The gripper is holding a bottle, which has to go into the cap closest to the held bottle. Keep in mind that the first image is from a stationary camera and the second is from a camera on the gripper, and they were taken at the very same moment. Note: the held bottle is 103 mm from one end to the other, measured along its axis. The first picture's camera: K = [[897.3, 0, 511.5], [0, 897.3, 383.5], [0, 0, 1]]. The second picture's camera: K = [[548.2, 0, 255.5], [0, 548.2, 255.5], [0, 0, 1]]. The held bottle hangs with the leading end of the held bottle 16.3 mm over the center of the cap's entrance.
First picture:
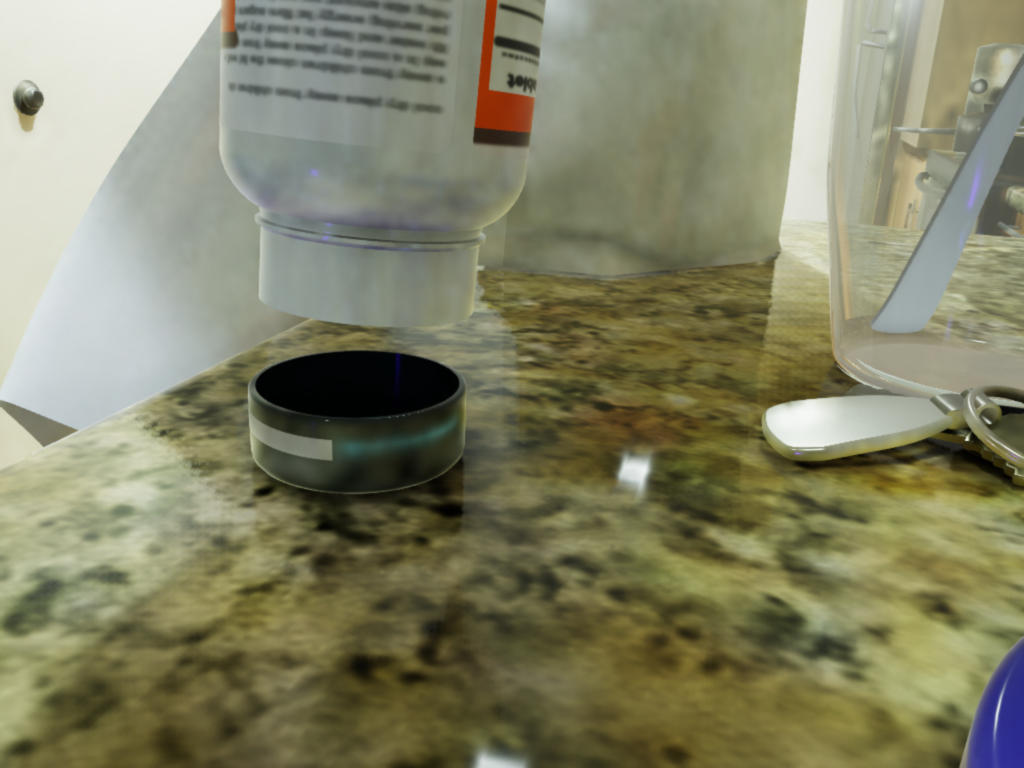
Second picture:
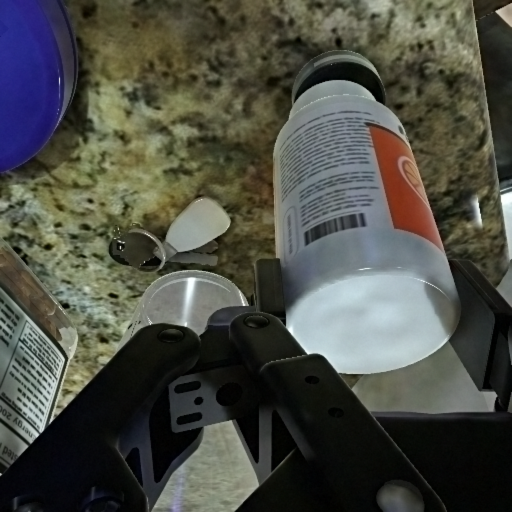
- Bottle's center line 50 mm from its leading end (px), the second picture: (347, 202)
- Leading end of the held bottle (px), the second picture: (333, 121)
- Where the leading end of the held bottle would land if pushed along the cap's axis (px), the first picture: (368, 389)
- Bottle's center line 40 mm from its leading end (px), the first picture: (383, 60)
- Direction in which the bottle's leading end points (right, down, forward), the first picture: [-0.11, 0.95, 0.28]
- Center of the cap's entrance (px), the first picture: (359, 380)
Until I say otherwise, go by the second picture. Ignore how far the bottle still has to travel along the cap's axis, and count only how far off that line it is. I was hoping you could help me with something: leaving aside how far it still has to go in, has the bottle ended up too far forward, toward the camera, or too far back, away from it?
forward
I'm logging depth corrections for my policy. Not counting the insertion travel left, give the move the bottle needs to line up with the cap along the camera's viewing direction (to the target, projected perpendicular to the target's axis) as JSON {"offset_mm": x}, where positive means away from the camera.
{"offset_mm": 3}
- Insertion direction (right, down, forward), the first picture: [-0.05, 0.94, 0.33]
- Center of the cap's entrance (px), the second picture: (339, 107)
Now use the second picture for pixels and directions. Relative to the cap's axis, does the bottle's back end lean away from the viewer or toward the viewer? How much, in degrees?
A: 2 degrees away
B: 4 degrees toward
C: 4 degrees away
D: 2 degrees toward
C
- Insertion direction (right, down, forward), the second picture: [-0.01, -0.67, 0.74]
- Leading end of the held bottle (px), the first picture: (367, 301)
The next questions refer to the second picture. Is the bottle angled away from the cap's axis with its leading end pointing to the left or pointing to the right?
Right
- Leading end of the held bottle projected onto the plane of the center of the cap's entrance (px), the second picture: (329, 103)
